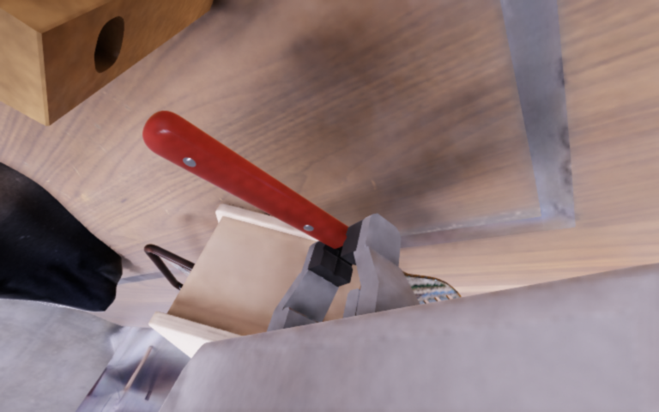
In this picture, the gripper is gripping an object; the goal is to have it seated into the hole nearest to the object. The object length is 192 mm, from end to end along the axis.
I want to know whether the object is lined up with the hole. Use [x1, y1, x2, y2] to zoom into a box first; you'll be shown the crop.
[70, 0, 400, 330]
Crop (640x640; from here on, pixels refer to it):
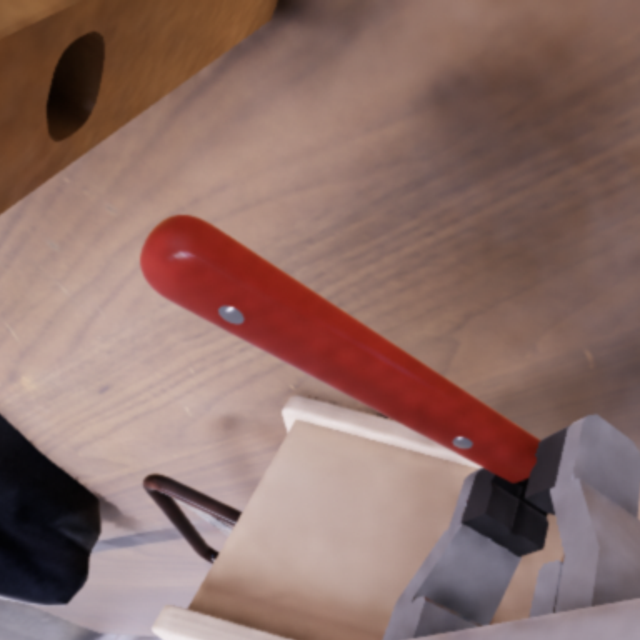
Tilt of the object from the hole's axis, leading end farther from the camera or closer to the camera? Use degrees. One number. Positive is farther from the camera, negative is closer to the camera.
-3.8
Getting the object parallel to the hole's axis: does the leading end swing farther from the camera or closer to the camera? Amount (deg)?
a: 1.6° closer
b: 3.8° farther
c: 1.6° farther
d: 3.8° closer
b
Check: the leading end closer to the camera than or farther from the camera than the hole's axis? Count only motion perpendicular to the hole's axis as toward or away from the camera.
farther
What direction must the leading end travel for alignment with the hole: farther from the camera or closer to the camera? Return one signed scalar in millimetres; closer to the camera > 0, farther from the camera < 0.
5.1
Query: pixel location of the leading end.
[148, 238]
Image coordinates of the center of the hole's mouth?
[75, 89]
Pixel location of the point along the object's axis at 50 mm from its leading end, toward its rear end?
[401, 392]
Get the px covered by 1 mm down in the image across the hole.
6.8
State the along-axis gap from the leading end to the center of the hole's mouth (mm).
16.7 mm
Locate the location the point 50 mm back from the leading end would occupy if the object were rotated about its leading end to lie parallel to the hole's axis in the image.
[403, 397]
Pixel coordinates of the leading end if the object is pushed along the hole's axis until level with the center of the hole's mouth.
[39, 170]
